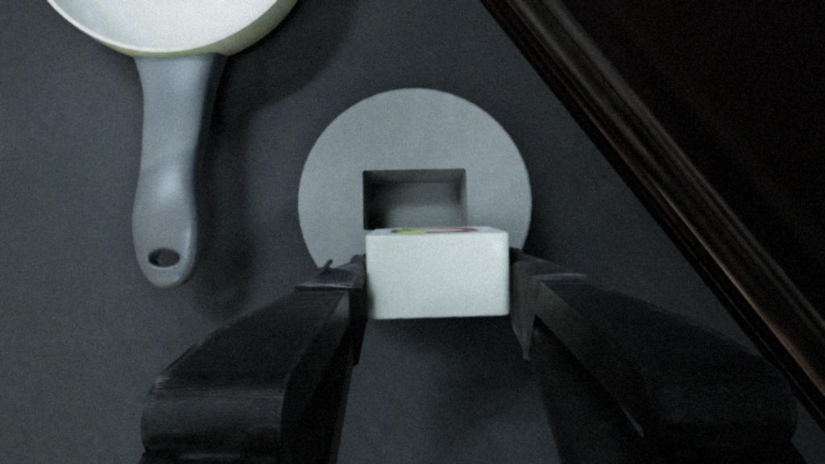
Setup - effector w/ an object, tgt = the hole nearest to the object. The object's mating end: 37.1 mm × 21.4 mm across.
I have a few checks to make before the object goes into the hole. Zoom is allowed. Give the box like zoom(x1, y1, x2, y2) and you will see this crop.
zoom(270, 50, 620, 400)
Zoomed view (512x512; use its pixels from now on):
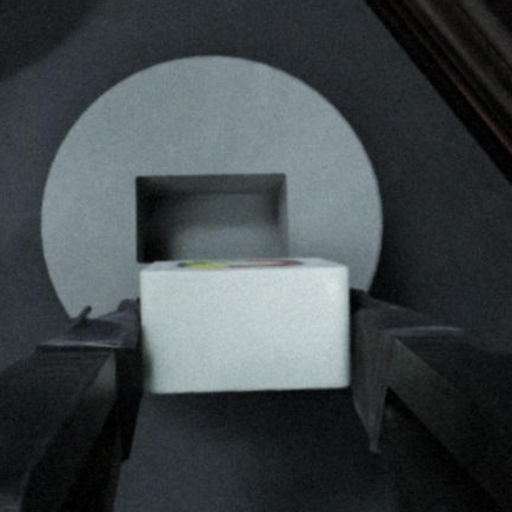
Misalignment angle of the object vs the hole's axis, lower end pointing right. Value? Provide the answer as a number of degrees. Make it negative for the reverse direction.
0
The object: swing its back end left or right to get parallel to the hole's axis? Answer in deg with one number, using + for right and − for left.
0
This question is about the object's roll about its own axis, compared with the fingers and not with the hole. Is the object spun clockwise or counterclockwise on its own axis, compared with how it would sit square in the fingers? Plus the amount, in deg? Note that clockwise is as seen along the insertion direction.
Counterclockwise, 1°
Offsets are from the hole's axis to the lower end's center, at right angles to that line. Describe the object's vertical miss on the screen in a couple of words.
Too far down
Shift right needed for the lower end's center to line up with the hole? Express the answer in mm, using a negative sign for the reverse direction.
-6
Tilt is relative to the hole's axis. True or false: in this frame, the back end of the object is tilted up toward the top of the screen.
False
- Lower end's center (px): [238, 305]
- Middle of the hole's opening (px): [212, 218]
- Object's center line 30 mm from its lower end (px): [246, 324]
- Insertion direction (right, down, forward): [-0.01, 0.13, 0.99]
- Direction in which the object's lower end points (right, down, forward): [-0.01, -0.06, 1.00]
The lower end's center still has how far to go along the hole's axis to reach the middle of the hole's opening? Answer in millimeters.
Hard to tell from nearly end-on: about 8 to 28 mm. A side view would settle it.
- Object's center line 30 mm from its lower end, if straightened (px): [245, 292]
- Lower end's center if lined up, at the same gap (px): [212, 201]
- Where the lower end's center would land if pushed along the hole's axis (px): [234, 311]
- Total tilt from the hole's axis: 11°
